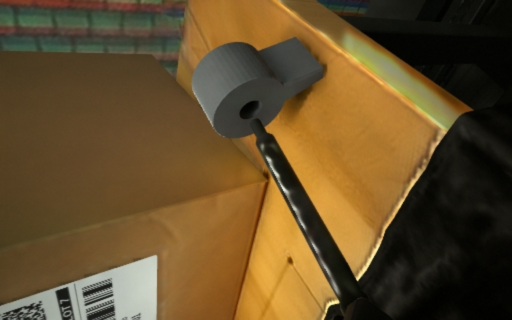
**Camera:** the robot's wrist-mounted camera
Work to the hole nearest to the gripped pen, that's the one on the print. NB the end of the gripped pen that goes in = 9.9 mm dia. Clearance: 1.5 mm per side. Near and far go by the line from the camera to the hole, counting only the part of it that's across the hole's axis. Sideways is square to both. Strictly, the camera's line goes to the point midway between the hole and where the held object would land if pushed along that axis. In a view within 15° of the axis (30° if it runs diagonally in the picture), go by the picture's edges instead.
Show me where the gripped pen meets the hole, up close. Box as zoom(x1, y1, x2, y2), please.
zoom(220, 90, 330, 200)
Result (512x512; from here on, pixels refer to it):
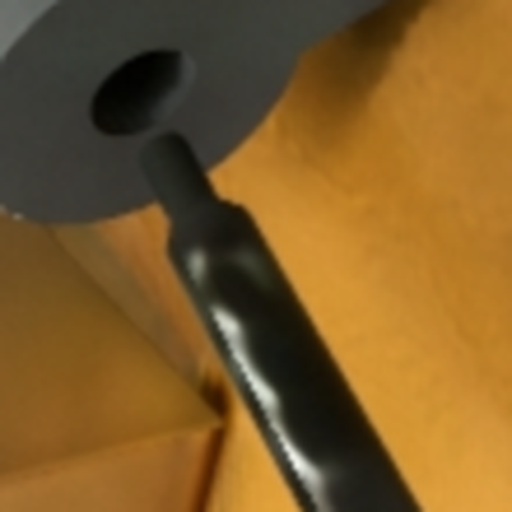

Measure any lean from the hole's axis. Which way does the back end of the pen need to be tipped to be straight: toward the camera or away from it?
The back end needs to be tipped away from the camera.

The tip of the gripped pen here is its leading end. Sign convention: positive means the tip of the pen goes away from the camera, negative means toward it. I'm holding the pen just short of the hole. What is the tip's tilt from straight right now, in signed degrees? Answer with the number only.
5

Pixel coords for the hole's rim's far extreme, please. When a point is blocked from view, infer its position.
(161, 122)

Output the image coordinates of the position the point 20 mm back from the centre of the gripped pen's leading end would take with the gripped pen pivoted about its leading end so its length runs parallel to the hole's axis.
(249, 286)

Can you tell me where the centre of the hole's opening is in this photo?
(142, 93)

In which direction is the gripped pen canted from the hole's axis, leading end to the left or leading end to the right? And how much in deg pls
3 degrees right

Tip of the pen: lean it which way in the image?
Left

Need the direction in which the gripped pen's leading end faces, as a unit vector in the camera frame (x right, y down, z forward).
[-0.37, -0.74, 0.56]

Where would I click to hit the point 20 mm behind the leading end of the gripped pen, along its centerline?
(235, 284)

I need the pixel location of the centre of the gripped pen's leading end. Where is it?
(162, 152)

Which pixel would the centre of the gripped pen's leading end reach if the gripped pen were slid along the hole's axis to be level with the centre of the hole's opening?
(129, 102)
